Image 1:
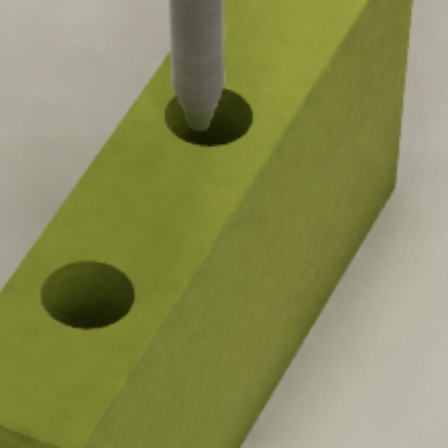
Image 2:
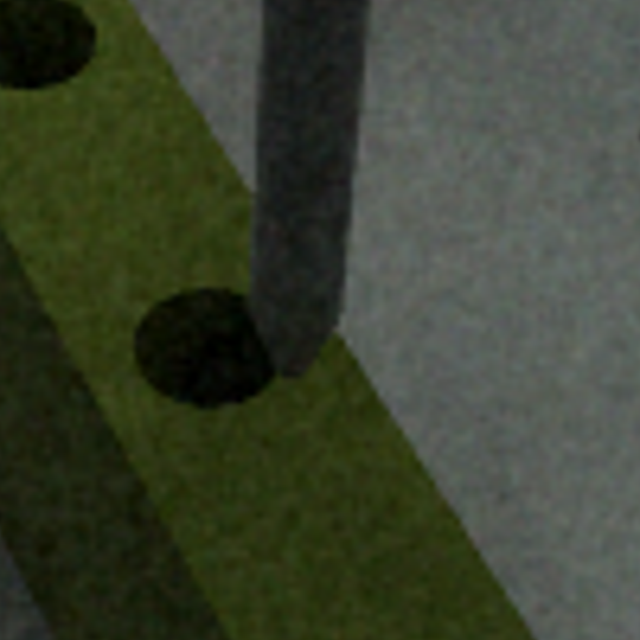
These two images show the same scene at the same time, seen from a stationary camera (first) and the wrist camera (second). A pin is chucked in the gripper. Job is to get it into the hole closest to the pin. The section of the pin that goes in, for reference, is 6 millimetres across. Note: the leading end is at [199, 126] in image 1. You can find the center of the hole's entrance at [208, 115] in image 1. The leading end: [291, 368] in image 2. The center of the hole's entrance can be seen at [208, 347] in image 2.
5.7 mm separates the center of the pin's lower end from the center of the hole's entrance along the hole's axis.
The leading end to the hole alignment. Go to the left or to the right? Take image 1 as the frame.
right
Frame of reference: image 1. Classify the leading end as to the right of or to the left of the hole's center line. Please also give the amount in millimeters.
1 mm left
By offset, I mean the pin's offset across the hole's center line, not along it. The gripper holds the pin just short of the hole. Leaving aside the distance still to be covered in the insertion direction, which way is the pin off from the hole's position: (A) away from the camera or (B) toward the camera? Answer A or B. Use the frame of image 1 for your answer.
B
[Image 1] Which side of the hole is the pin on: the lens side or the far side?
the lens side
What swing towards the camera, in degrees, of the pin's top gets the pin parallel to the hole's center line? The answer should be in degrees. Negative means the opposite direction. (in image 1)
-1
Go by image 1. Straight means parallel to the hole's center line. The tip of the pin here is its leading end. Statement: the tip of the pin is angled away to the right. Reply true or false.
true
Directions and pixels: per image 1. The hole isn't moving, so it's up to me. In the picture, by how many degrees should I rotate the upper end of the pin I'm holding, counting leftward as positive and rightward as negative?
-2°
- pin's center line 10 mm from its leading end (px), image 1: [197, 61]
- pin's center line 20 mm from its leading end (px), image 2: [304, 177]
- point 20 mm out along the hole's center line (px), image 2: [216, 151]
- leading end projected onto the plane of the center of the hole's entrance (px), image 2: [287, 420]
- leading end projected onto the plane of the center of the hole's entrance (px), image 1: [198, 162]
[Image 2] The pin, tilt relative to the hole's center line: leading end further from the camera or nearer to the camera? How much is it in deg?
3° further
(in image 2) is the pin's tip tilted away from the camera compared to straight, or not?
yes
